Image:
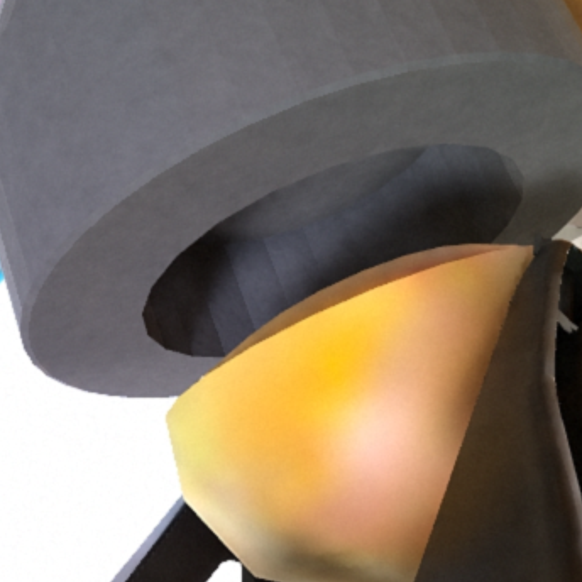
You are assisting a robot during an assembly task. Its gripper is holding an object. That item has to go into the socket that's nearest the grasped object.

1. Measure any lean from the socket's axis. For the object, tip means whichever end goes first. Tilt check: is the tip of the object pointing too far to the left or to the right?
left

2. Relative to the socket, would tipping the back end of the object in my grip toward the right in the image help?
No

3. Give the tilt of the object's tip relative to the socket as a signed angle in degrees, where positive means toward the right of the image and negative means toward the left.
-2°

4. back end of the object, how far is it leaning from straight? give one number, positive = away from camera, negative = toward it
+4°

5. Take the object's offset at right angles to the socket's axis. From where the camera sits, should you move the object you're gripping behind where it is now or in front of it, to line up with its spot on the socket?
Behind

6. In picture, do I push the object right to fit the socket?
Yes

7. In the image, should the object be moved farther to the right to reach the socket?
Yes

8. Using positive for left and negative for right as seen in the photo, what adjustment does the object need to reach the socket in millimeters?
-1.2 mm
